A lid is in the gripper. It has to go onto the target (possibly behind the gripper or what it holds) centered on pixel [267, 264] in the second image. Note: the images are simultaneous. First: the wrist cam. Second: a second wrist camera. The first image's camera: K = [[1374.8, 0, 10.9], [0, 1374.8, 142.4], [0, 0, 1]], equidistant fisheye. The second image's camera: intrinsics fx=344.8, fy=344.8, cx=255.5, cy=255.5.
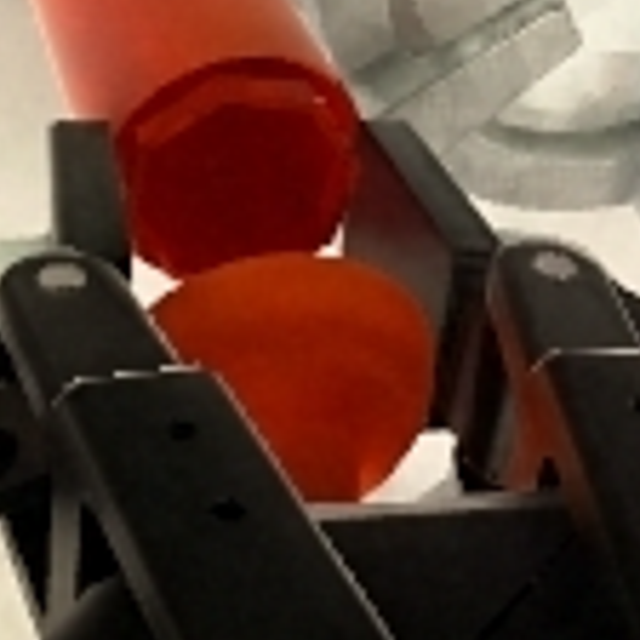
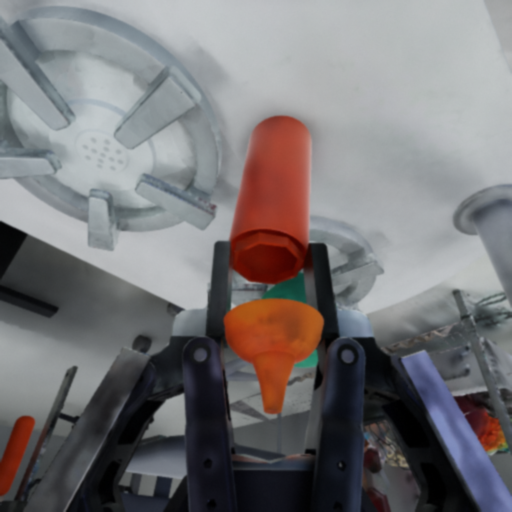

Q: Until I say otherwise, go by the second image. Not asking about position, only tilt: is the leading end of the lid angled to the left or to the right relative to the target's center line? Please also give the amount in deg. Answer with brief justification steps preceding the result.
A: Leading end at (272, 324)
20 mm back along its center line: (275, 381)
If it were straight, that would be at (272, 381)
The difference has a component of 3.4 px to the right
At about 3.17 px/mm, that's 3.4 / 3.17 = 1.1 mm
Its back end leans asin(1.1 / 20) = 3° that way, so its leading end points to the left
Final answer: left, 3°
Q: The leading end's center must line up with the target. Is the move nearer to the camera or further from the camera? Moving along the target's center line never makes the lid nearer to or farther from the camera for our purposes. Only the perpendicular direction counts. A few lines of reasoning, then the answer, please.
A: The second image: leading end at (272, 324), target at (267, 264)
The first image: leading end at (268, 379), target at (241, 194)
Let g be the gap along the axis, d the offset away from the second image's camera, and s the offset to the right in the second image
s ≈ 2.5 mm
In the second image it looks 20.9 mm out along the axis: 0.8 g + 0.61 d - 0.01 s = 20.9
In the first image it looks 19.3 mm out along the axis: 0.62 g - 0.74 d - 0.26 s = 19.3
Solving: g = 28.5 mm, d = -3.1 mm
Final answer: further
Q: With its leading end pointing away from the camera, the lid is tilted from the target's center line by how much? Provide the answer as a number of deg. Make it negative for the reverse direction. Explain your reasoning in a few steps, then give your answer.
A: If it were straight, the lid would be seen about 62° from end-on
It's seen about 62° from end-on
Its back end leans 62 - 62 = 0°
Final answer: 0
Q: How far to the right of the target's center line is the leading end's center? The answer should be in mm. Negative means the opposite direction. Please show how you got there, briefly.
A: Leading end at (272, 324), target at (267, 264)
Gap along the axis ≈ 28.6 mm
Pushed straight on, it lands at (273, 260)
Its miss has a component of 6.2 px to the right
Scale that way ≈ 2.45 px/mm
Offset = 6.2 / 2.45 = 2.5 mm
Final answer: 2.5
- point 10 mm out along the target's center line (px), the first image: (259, 246)
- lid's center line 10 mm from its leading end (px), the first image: (283, 449)
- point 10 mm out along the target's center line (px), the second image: (266, 284)
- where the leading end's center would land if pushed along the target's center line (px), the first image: (219, 216)
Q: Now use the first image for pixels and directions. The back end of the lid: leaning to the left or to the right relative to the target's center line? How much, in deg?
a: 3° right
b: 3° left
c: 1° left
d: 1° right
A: b
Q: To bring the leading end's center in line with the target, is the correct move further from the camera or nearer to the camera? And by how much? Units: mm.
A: nearer, 2.1 mm
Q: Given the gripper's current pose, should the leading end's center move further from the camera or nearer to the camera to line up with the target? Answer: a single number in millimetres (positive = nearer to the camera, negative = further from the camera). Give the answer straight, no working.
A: 2.1
